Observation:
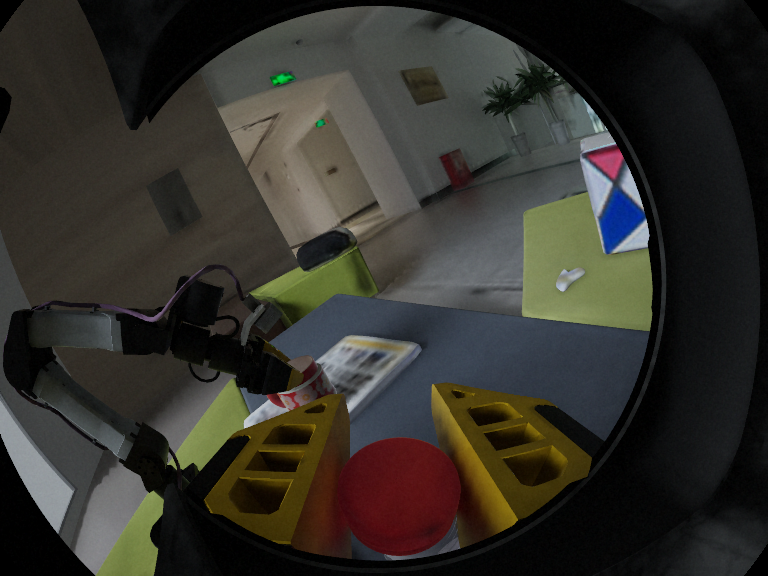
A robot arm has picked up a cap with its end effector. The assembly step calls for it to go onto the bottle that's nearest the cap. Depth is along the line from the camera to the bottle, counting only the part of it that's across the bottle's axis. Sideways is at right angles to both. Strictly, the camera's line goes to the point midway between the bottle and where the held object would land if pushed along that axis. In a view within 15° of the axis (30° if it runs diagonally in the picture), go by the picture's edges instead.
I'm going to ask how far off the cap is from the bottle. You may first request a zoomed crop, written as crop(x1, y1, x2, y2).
crop(270, 366, 480, 576)
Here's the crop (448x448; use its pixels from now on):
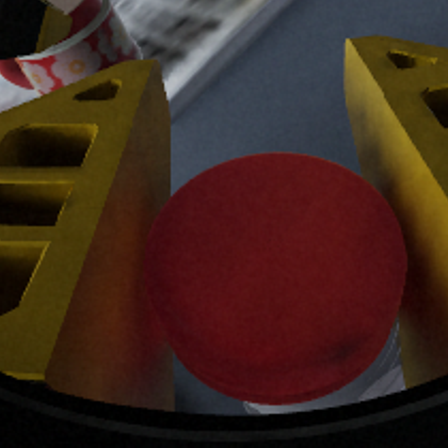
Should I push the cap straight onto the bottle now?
No. Tilt the cap's rear end 15° to the left and 18° away from the viewer, pivoting on its leading end. Then slide it straight on.
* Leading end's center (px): (278, 301)
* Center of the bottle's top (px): (299, 321)
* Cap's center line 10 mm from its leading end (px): (275, 270)
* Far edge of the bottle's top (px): (248, 270)
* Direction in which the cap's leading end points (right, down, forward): [0.07, 0.89, 0.44]
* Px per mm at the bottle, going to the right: 6.9
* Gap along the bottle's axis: 7 mm
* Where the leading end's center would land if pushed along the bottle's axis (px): (299, 321)
